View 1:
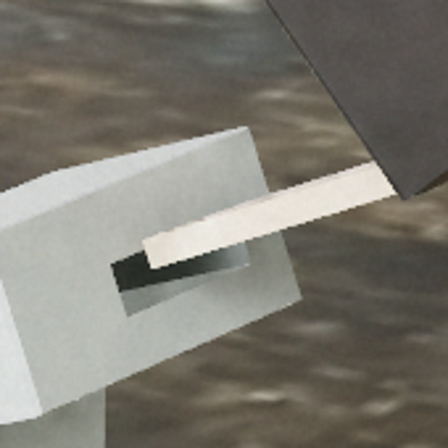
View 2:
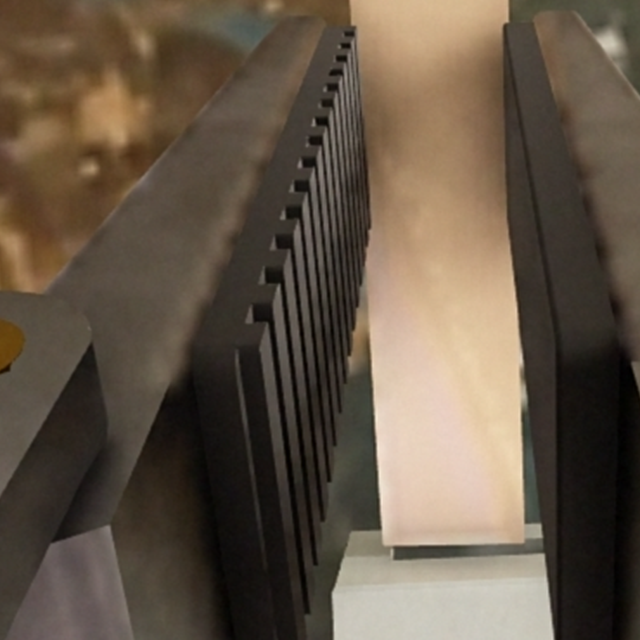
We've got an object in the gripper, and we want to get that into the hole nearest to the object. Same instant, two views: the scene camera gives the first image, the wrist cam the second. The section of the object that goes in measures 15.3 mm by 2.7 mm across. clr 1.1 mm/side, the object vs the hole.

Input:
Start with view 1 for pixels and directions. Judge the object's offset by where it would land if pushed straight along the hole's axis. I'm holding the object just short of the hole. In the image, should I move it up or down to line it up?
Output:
down

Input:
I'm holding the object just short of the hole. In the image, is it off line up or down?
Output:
up

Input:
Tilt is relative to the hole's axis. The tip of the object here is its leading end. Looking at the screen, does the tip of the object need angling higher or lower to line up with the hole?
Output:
Higher

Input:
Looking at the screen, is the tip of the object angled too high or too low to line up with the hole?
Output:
Too low

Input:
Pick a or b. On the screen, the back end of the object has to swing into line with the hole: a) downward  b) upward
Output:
a

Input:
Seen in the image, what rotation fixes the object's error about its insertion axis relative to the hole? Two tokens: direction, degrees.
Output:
anticlockwise 2

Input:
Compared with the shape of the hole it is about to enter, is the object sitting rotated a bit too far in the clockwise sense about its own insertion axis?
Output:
Yes

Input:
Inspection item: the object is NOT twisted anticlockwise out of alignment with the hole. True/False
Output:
True

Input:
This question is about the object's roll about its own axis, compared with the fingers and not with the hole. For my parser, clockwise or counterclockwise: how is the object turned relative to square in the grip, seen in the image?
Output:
clockwise

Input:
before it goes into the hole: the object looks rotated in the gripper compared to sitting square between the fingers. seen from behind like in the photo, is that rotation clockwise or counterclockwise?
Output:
clockwise

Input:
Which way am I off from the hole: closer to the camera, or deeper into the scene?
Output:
Deeper into the scene.
